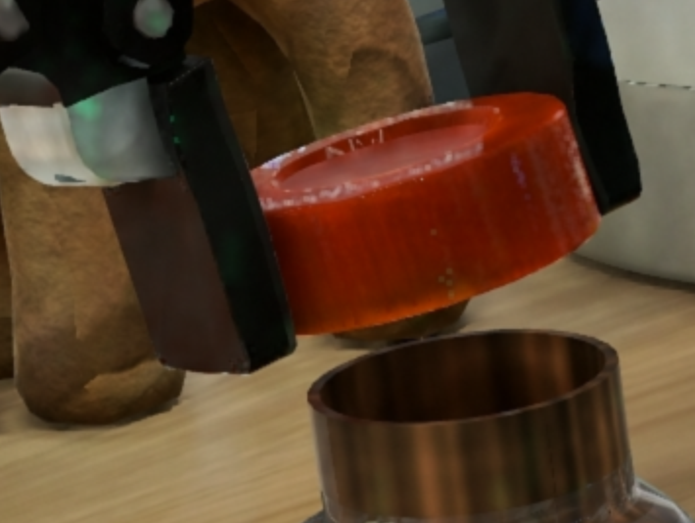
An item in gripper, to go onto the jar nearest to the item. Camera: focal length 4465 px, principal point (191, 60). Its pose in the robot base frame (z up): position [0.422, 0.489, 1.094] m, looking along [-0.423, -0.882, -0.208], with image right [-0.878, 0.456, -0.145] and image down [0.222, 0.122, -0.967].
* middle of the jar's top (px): (462, 376)
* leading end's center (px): (421, 271)
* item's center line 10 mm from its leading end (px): (397, 192)
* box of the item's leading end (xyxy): [243, 208, 601, 338]
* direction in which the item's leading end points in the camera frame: [0.29, 0.94, 0.15]
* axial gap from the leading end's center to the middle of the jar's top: 12 mm
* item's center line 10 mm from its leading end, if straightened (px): (410, 190)
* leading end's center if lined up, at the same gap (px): (448, 277)
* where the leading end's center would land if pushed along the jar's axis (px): (435, 369)
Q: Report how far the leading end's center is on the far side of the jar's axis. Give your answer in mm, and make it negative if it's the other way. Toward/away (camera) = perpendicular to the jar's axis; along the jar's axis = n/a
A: 4
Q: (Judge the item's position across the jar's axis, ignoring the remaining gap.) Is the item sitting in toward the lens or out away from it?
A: out
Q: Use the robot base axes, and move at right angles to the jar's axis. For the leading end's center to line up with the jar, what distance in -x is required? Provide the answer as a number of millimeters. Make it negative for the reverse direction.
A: 1
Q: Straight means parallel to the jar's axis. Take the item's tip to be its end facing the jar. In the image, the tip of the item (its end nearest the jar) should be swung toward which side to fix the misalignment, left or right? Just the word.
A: left
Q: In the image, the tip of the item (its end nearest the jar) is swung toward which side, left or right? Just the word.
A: right
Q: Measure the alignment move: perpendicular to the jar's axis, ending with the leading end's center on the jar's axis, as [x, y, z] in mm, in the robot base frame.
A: [-0.6, 5.3, 0.0]
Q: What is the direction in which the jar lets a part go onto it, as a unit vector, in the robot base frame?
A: [0.00, 0.00, -1.00]
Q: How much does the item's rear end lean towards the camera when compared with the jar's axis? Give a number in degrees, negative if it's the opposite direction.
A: -2.7
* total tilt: 8.9°
